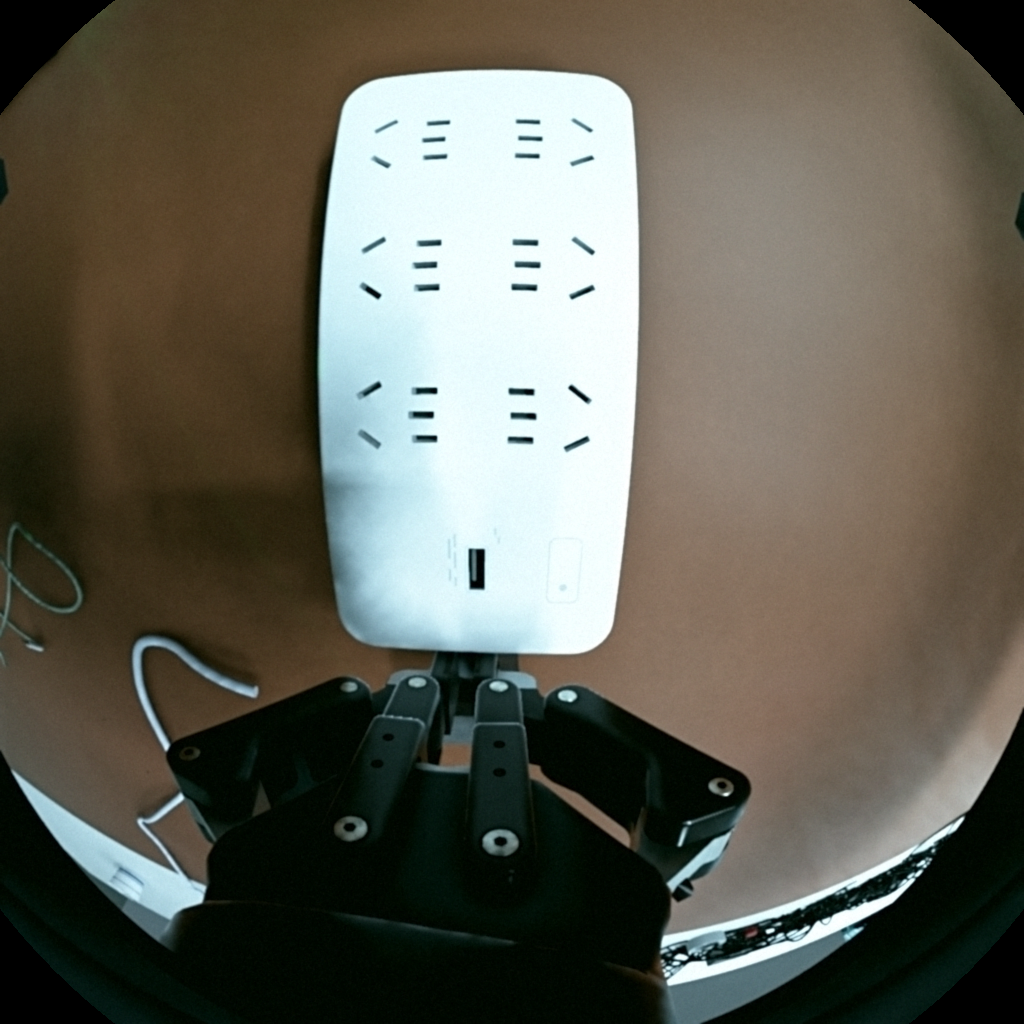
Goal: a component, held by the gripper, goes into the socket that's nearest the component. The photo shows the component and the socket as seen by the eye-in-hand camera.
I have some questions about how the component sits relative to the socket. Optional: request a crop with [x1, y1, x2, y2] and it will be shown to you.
[400, 600, 520, 720]
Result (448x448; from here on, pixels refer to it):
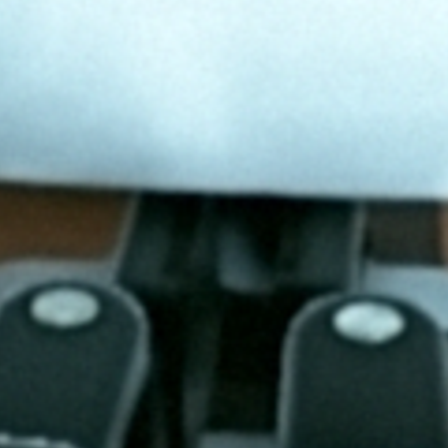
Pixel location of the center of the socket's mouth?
[265, 342]
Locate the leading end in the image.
[259, 269]
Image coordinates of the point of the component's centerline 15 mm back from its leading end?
[256, 143]
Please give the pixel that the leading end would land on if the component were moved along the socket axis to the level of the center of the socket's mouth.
[263, 342]
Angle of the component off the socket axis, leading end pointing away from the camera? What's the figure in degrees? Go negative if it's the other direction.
-4
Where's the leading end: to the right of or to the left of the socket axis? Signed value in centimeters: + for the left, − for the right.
0.02
